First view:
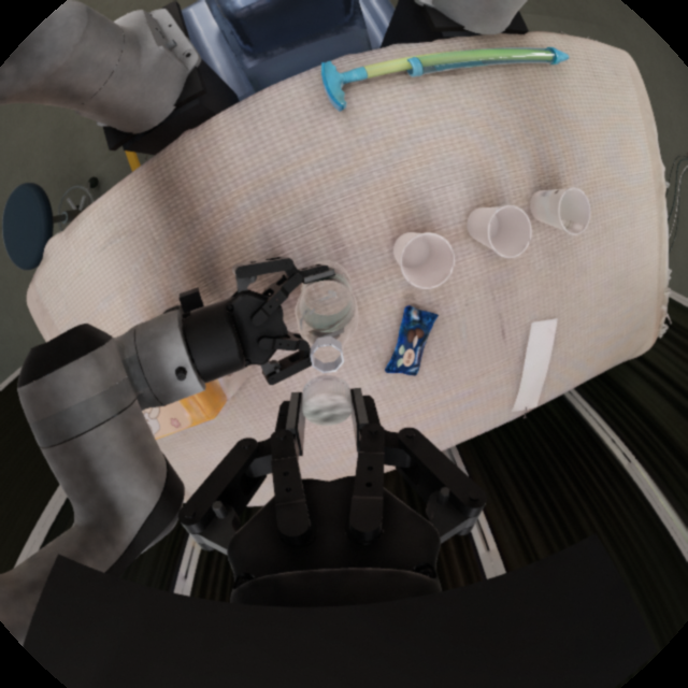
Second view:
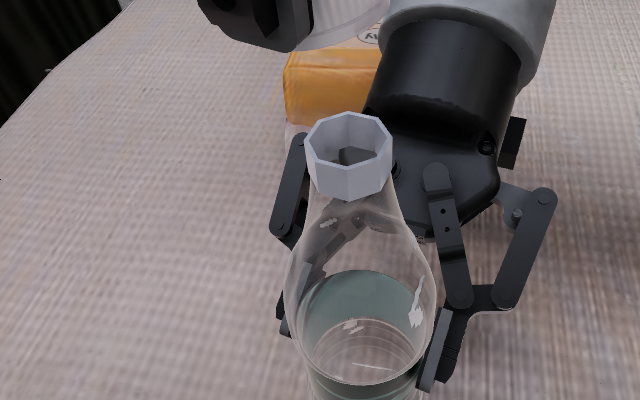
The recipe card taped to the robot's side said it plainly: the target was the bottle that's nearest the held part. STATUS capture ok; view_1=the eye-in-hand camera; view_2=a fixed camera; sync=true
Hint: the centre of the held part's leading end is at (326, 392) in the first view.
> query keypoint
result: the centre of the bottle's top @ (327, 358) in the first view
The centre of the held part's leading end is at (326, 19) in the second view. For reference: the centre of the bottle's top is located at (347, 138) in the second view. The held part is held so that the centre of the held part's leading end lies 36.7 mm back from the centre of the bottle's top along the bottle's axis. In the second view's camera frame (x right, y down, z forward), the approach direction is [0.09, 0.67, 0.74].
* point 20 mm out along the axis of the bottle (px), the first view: (327, 373)
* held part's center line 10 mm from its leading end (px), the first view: (327, 403)
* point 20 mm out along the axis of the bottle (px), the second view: (344, 81)
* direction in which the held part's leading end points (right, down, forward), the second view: [0.28, 0.71, 0.65]
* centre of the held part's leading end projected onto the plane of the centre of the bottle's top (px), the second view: (336, 133)
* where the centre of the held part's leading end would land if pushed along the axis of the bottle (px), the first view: (326, 363)
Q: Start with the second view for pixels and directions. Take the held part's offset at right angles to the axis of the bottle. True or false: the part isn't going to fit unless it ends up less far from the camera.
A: True
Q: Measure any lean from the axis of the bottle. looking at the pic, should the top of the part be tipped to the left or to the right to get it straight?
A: right
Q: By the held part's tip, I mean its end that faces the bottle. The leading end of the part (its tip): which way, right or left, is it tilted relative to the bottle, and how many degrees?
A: Right, 11°
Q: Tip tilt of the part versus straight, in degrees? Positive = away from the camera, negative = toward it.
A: -6°
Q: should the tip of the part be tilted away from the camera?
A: yes
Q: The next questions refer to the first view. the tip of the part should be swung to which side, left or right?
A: right
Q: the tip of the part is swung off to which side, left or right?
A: left
